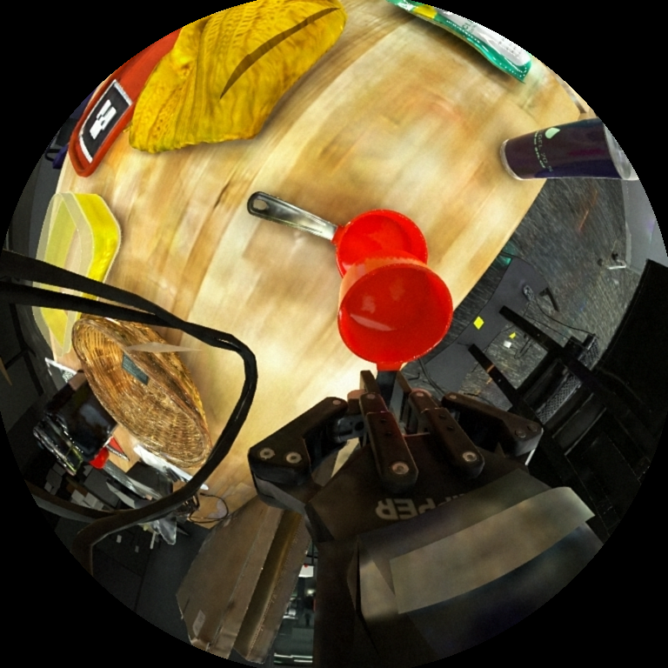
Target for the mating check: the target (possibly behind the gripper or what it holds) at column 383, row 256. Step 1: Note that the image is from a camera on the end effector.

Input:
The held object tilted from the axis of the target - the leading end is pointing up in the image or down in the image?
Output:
Up
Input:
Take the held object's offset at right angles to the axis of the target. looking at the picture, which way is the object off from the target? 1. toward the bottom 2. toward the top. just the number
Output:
1
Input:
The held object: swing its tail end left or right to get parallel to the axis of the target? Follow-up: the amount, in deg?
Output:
0 deg
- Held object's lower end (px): [386, 293]
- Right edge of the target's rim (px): [425, 259]
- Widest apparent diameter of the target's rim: 87 px
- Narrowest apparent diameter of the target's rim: 86 px
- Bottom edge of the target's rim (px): [380, 299]
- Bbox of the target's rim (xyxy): [338, 212, 425, 298]
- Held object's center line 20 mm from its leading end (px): [393, 309]
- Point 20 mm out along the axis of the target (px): [389, 260]
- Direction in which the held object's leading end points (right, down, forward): [0.00, -0.58, 0.82]
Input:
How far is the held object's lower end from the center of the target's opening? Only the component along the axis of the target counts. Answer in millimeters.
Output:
Can't tell exactly when looking along the axis: about 25 to 44 mm. A side view would help.
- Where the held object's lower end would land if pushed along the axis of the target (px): [376, 279]
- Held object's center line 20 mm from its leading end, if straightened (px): [394, 304]
